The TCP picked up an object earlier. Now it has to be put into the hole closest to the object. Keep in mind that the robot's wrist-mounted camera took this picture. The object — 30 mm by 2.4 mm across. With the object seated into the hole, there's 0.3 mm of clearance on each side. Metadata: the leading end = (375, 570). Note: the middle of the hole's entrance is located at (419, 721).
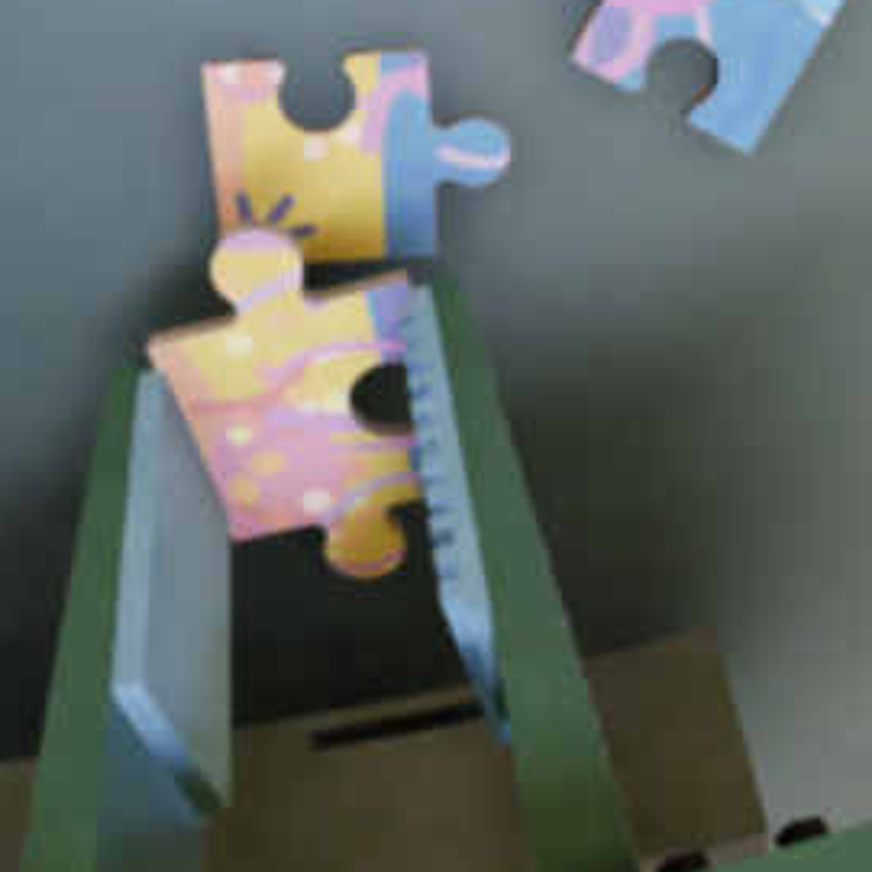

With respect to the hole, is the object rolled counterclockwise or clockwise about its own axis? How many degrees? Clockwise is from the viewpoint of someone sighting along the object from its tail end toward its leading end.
0 degrees

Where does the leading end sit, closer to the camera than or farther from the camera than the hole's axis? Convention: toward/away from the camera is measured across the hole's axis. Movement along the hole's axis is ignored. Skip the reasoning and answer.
Farther

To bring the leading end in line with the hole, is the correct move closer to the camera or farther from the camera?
Closer

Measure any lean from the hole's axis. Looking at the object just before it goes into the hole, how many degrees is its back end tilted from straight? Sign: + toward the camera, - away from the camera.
-13°

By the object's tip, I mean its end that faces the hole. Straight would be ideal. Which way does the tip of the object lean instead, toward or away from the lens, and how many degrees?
Toward the lens, 13°

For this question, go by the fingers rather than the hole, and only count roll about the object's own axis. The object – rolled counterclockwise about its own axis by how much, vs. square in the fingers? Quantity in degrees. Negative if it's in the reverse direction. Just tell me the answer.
-1
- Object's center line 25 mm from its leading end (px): (316, 418)
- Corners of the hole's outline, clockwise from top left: (309, 732), (528, 688), (532, 708), (310, 751)
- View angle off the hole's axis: 29 degrees
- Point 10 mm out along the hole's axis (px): (402, 688)
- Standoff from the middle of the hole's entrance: 23.4 mm
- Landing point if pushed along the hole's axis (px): (415, 657)
